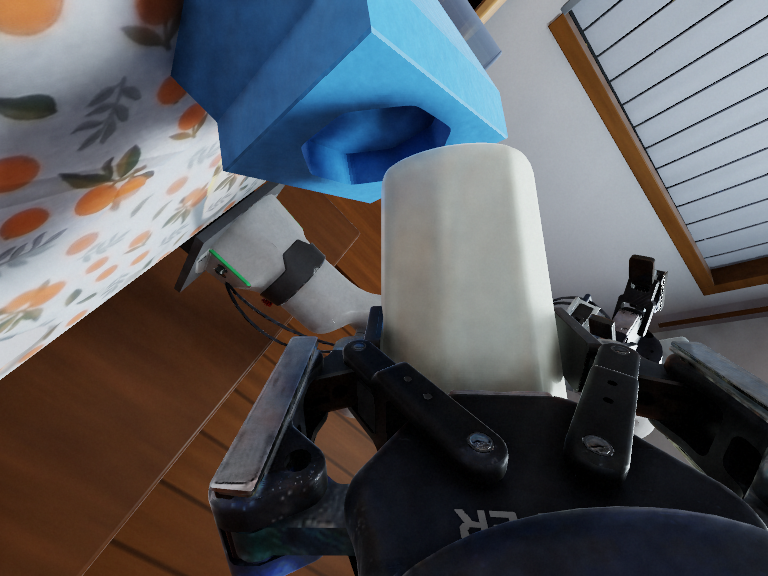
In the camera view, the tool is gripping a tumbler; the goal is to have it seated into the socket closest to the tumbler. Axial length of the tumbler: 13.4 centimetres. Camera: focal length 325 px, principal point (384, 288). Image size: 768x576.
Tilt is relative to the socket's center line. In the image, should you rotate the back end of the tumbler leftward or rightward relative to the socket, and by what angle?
Rightward, 6°
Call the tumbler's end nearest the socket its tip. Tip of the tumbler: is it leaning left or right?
Right.
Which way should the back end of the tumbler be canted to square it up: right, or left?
It should be canted right.
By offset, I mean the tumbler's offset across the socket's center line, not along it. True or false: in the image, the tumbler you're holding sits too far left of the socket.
False
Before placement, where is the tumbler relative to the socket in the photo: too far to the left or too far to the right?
It's too far to the right.
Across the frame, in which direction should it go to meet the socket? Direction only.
left
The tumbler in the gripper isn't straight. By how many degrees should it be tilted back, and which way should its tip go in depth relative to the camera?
5°, tip away from the camera
